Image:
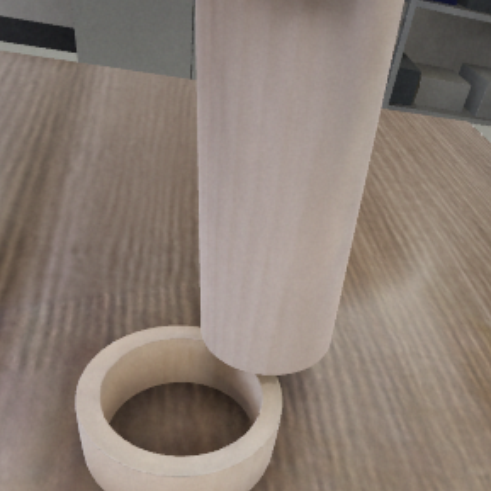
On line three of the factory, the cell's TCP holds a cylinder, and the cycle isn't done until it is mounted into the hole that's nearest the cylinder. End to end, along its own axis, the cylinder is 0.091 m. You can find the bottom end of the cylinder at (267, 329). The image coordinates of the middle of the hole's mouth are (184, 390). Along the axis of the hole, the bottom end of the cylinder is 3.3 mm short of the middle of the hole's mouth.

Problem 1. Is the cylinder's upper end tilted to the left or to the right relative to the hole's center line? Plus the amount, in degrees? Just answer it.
left, 3°

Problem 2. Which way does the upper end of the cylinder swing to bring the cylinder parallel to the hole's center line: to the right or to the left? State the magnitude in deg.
right, 3°

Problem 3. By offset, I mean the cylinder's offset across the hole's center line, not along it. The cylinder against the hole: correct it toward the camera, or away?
toward the camera

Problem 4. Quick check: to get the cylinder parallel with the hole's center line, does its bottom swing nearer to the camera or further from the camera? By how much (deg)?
0°
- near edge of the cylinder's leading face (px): (265, 375)
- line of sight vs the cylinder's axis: 50°
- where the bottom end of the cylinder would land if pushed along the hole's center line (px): (265, 340)
